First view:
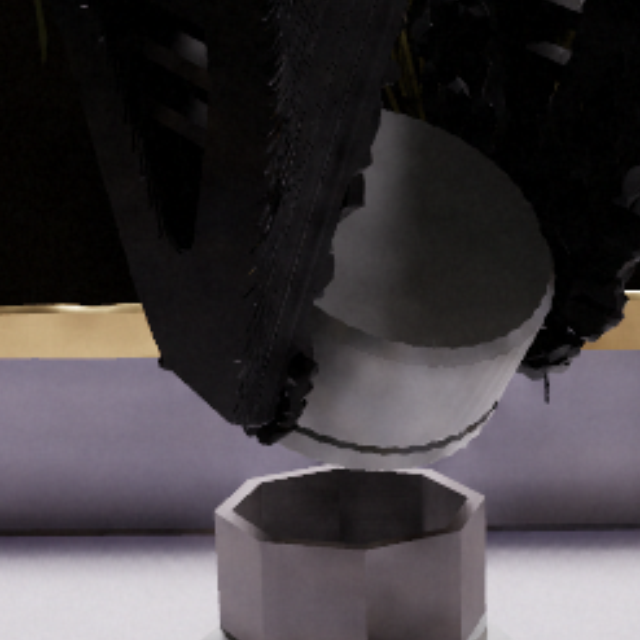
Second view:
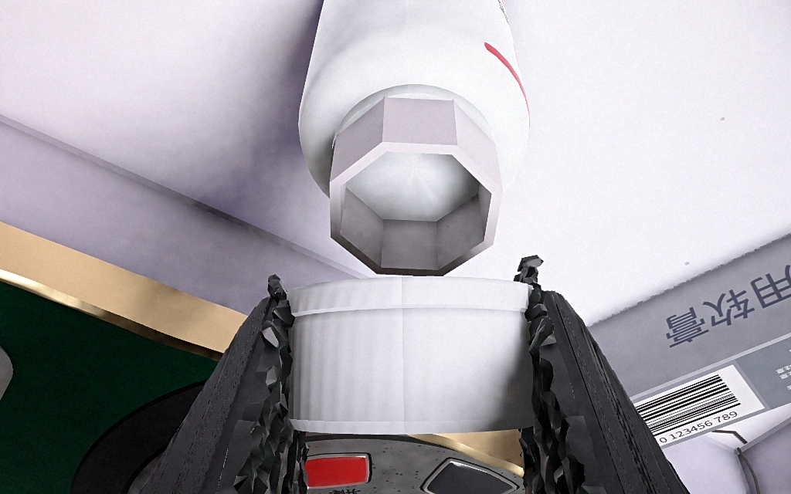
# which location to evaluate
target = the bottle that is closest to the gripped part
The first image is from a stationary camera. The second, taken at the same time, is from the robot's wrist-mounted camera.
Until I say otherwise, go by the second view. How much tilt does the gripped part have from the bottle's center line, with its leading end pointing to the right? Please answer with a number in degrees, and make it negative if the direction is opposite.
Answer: -1

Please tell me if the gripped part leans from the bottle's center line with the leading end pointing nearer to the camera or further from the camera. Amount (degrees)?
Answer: 38° nearer

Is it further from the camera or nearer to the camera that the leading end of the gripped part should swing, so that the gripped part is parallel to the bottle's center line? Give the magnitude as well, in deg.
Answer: 38° further

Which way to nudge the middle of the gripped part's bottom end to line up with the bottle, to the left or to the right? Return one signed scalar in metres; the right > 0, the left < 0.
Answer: 0.0005
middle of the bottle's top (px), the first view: [350, 504]
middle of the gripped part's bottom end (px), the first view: [338, 339]
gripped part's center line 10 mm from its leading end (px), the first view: [376, 264]
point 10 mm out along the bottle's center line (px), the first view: [347, 398]
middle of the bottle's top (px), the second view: [414, 214]
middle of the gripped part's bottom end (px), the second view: [410, 293]
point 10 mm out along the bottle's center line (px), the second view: [414, 264]
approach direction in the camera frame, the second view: [0.02, -0.66, 0.75]
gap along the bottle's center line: 0.0155 m
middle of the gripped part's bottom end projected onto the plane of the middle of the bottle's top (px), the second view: [410, 212]
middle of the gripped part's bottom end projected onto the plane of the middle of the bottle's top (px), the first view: [343, 503]

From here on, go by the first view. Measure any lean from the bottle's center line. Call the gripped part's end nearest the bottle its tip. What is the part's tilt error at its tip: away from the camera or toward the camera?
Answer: The tip is off by 34° away from the camera.

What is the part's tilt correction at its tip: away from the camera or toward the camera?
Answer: The tip needs 34° toward the camera.
